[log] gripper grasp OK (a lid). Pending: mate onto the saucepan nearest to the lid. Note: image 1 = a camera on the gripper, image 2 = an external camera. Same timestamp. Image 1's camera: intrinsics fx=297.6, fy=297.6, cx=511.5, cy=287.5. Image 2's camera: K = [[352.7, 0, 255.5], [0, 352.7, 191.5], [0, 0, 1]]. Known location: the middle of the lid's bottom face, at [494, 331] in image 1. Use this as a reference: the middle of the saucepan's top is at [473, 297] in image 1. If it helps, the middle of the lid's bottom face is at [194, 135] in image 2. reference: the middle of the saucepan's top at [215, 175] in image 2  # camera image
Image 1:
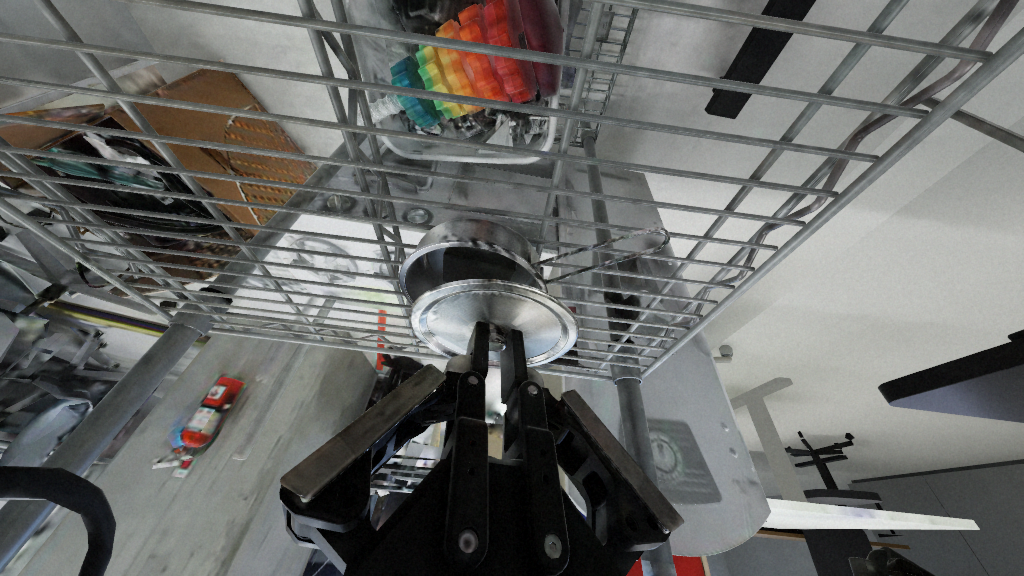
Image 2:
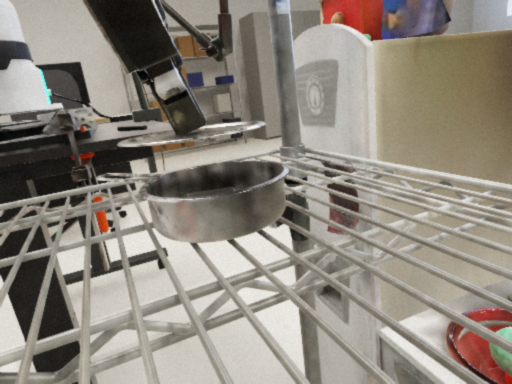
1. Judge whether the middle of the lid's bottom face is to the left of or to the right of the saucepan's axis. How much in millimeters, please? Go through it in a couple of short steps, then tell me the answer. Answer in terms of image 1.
Leading end at [494, 331], saucepan at [473, 297]
Gap along the axis ≈ 27.0 mm
Pushed straight on, it lands at [499, 295]
Its miss has a component of 24.9 px to the right
Scale that way ≈ 1.5 px/mm
Offset = 24.9 / 1.5 = 16.6 mm
Answer: Right, 16.6 mm

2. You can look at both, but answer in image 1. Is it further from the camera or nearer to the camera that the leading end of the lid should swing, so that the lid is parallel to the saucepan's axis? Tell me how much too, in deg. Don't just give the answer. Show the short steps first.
If it were straight, the lid would be seen about 60° from end-on
It's seen about 60° from end-on
Its tail end leans 60 - 60 = 0°
Answer: 0°

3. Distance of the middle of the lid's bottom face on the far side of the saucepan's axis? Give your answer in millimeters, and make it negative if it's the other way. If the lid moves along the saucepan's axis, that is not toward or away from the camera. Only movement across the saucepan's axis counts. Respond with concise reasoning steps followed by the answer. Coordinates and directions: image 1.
Image 1: leading end at [494, 331], saucepan at [473, 297]
Image 2: leading end at [194, 135], saucepan at [215, 175]
Let g be the gap along the axis, d the offset away from image 1's camera, and s the offset to the right in image 1
s ≈ 16.5 mm
In image 1 it looks 17.6 mm out along the axis: 0.81 g + 0.59 d - 0.03 s = 17.6
In image 2 it looks -9.8 mm across the axis (right is positive): 0.98 d - 0.22 s = -9.8
Solving: g = 26.9 mm, d = -6.3 mm
Answer: -6.3

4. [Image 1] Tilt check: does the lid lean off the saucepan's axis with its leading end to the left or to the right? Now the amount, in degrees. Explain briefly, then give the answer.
Leading end at [494, 331]
10 mm back along its center line: [492, 345]
If it were straight, that would be at [492, 345]
The difference has a component of 0.4 px to the right
At about 1.71 px/mm, that's 0.4 / 1.71 = 0.2 mm
Its tail end leans asin(0.2 / 10) = 1° that way, so its leading end points to the left
Answer: Left, 1°
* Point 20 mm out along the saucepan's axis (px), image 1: [468, 322]
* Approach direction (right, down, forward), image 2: [0.12, 0.95, 0.28]
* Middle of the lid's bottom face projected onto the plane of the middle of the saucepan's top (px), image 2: [200, 173]

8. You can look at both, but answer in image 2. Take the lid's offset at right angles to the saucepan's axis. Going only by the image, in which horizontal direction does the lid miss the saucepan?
Leftward

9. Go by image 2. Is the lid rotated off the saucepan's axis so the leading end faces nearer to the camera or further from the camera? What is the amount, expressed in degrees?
Nearer, 1°
